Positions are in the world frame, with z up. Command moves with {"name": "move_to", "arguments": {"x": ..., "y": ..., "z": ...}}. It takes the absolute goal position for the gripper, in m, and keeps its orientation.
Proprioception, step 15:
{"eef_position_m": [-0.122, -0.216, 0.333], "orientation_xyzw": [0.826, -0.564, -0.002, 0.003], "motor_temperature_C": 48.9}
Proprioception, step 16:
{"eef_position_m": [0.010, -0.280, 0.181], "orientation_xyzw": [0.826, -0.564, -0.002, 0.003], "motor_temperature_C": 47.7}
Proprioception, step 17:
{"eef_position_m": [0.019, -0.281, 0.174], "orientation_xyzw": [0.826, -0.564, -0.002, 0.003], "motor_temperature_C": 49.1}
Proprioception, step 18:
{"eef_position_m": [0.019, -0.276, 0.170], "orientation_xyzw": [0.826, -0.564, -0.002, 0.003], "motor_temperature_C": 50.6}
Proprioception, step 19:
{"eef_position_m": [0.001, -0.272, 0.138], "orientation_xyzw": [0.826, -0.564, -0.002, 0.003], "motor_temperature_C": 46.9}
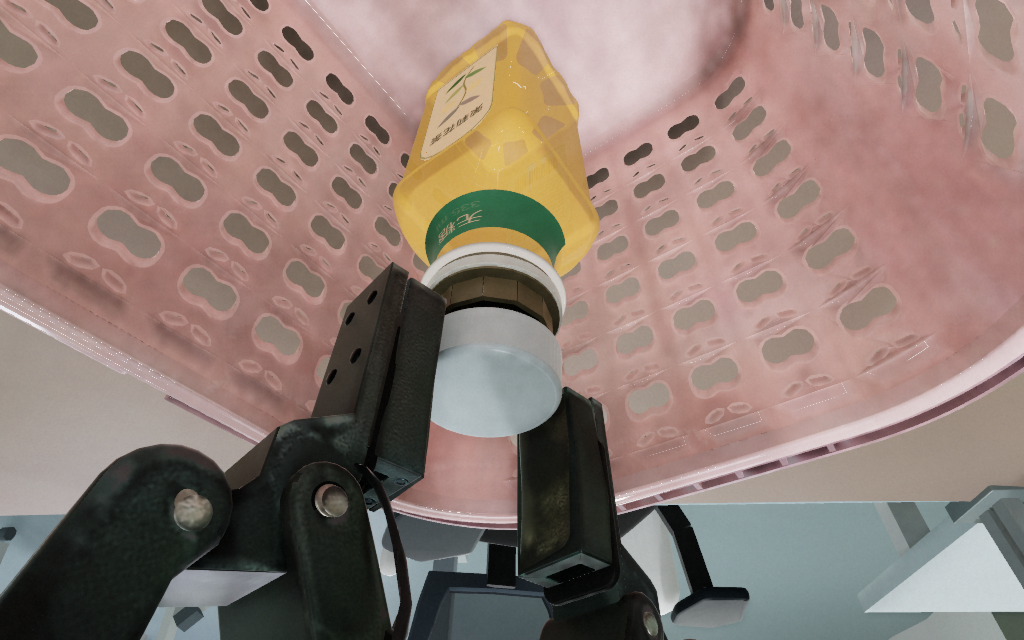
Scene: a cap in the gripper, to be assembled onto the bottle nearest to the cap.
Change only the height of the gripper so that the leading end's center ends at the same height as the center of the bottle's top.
{"name": "move_to", "arguments": {"x": 0.001, "y": -0.272, "z": 0.135}}

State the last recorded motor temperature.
46.9 C
